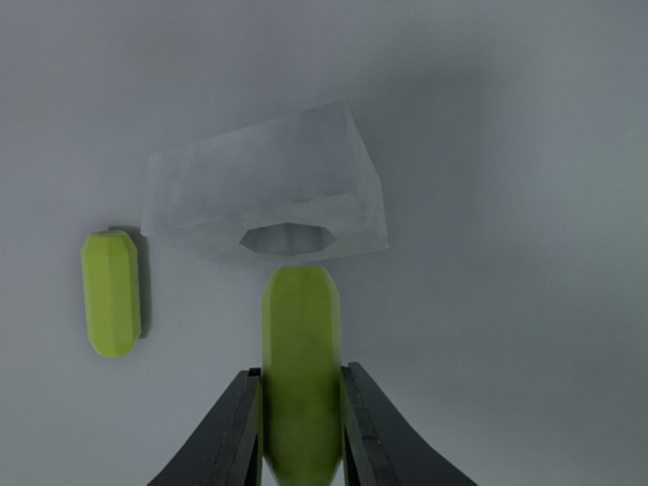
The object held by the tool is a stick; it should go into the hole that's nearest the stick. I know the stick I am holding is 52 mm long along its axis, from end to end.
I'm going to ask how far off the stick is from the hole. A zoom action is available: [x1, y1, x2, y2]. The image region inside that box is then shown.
[100, 96, 490, 486]
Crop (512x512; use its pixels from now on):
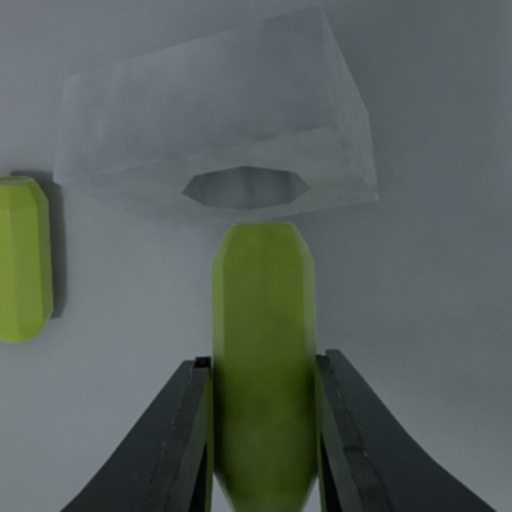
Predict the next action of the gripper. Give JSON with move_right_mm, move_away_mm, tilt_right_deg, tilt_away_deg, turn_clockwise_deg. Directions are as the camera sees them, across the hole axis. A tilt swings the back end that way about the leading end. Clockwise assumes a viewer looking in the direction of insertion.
{"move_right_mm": -2.7, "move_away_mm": -4.5, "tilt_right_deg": 1, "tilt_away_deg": -11, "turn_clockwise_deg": 0}
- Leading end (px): (261, 225)
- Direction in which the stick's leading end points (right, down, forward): [-0.03, -0.99, 0.14]
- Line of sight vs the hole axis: 70°
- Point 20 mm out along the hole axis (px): (250, 295)
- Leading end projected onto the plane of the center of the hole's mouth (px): (260, 197)
